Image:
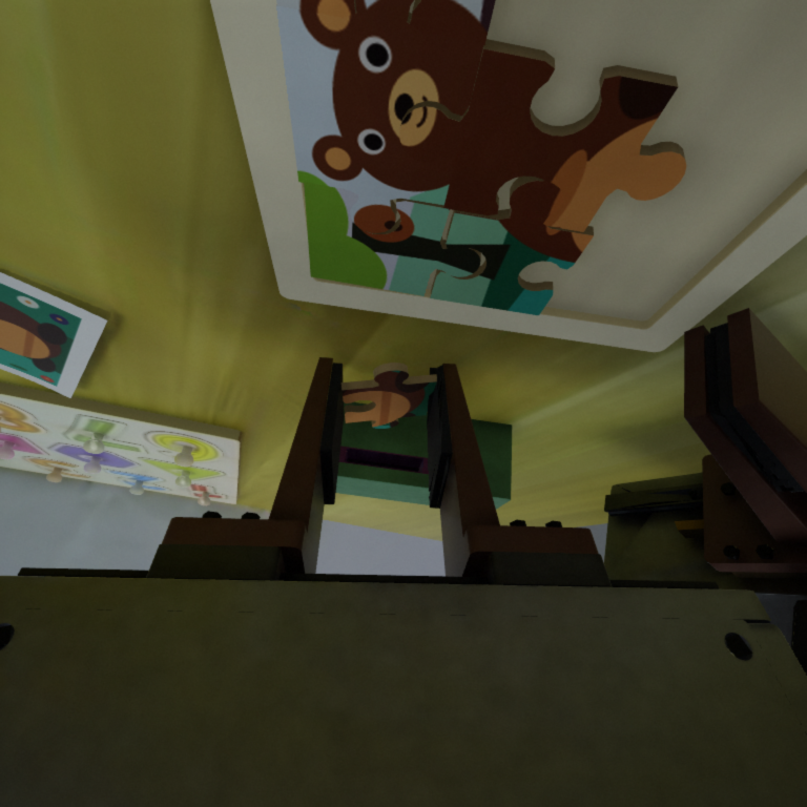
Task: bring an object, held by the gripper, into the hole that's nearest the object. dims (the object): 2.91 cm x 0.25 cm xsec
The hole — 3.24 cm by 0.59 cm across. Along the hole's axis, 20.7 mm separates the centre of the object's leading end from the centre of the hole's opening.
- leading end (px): (384, 425)
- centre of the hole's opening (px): (384, 460)
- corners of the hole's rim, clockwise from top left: (347, 448), (423, 458), (422, 472), (344, 461)
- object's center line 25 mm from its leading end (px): (387, 400)
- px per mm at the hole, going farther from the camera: 2.3
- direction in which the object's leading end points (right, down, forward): [-0.08, 0.38, 0.92]
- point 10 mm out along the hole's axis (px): (386, 453)
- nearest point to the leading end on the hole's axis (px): (388, 444)
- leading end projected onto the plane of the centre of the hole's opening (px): (381, 442)

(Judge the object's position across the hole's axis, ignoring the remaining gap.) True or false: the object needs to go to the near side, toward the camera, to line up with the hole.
True

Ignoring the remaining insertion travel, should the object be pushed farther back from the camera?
No.

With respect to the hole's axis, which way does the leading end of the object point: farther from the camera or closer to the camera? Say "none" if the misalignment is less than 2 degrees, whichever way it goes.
none

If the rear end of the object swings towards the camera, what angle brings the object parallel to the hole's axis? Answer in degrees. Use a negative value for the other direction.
-1.3

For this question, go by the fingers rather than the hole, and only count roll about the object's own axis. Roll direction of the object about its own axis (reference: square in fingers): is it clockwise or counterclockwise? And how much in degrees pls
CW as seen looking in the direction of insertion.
8.6 degrees counterclockwise

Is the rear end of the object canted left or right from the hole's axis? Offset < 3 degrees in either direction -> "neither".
neither

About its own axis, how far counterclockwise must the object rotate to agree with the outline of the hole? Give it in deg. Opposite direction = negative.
-14.2
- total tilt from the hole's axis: 1.7 degrees
